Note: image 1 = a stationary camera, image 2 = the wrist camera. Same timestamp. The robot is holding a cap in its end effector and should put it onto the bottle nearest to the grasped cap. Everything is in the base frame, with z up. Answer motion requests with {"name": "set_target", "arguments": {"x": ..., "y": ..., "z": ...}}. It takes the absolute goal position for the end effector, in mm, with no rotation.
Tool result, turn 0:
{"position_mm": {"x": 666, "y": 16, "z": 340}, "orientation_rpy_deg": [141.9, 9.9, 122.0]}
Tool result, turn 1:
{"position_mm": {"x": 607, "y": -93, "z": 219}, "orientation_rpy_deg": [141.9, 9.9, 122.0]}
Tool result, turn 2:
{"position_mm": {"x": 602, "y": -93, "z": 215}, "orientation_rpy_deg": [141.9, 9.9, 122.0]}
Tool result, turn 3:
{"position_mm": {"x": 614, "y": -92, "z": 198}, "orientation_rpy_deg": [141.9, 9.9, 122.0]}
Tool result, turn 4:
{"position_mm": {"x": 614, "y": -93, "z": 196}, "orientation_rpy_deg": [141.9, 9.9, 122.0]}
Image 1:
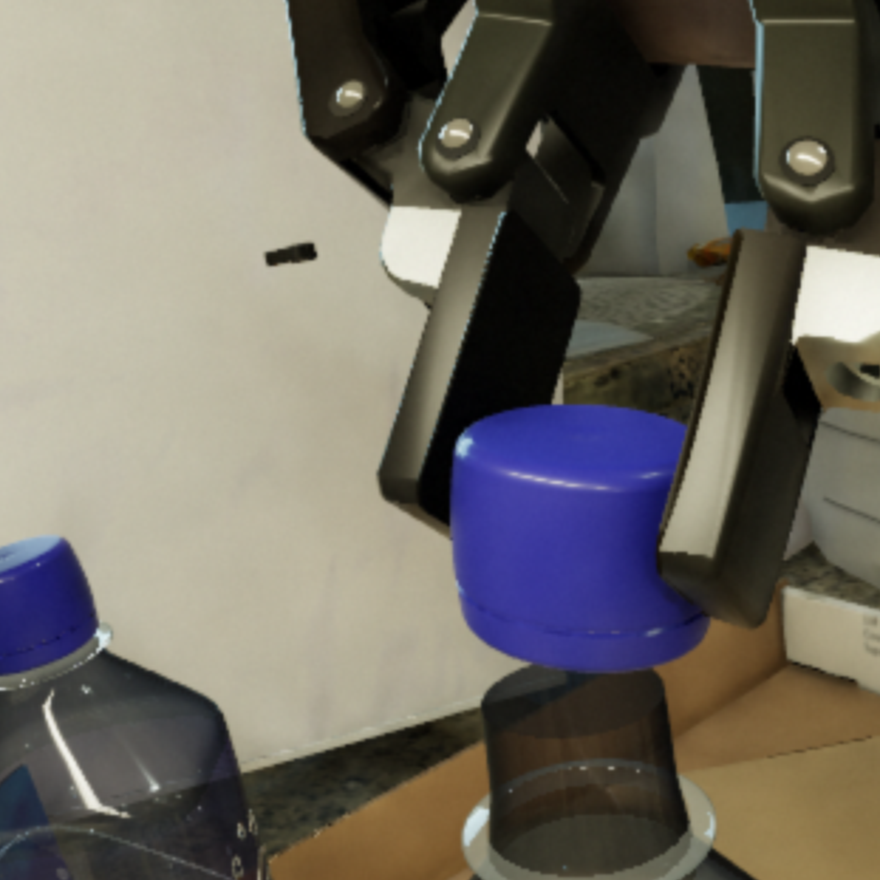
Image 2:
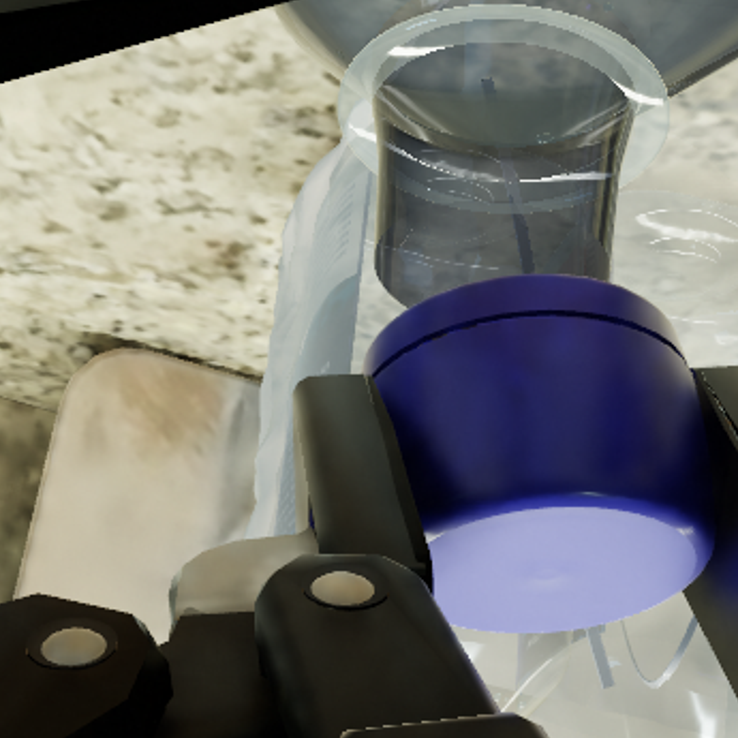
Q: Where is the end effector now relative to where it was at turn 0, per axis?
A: {"x": -52, "y": -109, "z": -144}

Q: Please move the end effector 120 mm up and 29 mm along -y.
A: {"name": "set_target", "arguments": {"x": 614, "y": -122, "z": 316}}

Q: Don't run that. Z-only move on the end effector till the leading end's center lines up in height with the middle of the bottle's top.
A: {"name": "set_target", "arguments": {"x": 614, "y": -93, "z": 186}}
